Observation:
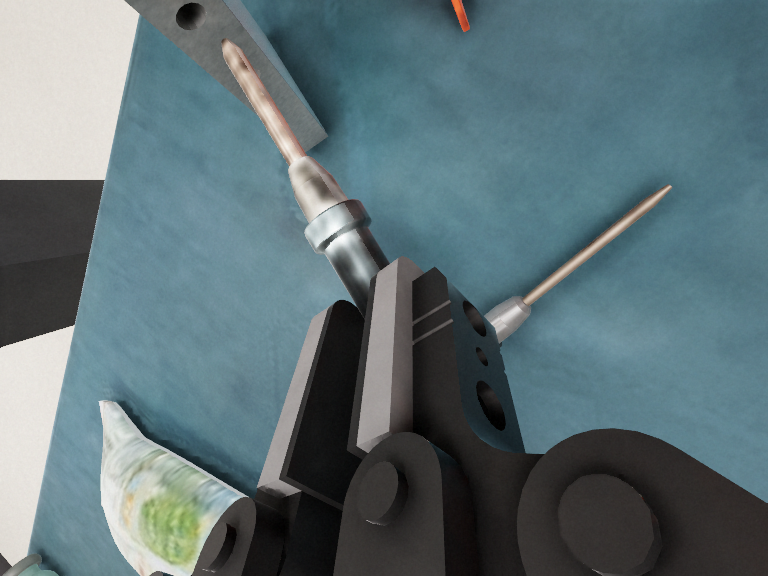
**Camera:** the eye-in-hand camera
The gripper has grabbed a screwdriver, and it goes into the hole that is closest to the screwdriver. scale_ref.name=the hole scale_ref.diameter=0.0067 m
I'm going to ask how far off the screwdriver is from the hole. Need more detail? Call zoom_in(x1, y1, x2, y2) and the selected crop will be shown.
zoom_in(80, 0, 300, 220)
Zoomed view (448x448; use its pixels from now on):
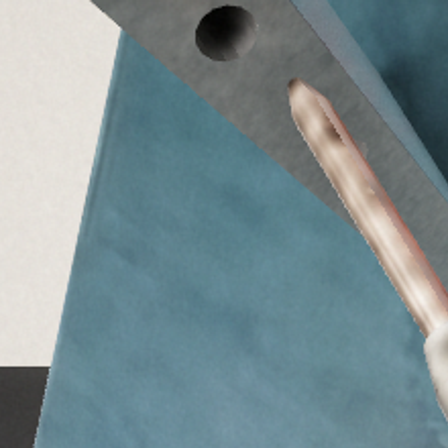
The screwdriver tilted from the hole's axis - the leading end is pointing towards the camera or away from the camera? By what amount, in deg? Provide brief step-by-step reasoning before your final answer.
Leading end at (296, 85)
30 mm back along its center line: (430, 305)
If it were straight, that would be at (439, 314)
The difference has a component of 10.9 px towards the camera
At about 3.85 px/mm, that's 10.9 / 3.85 = 2.8 mm
Its rear end leans asin(2.8 / 30) = 5° that way, so its leading end points away from the camera
=> away, 5 degrees
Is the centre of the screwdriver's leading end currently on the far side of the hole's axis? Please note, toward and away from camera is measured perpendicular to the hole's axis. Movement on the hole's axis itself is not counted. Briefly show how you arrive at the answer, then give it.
Leading end at (296, 85), hole at (227, 34)
Gap along the axis ≈ 3.7 mm
Pushed straight in, it lands at (278, 57)
Its miss has a component of 46.3 px away from the camera
Scale that way ≈ 7.72 px/mm
Offset = 46.3 / 7.72 = 6.0 mm
=> yes
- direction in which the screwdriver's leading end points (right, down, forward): [-0.52, -0.85, 0.09]
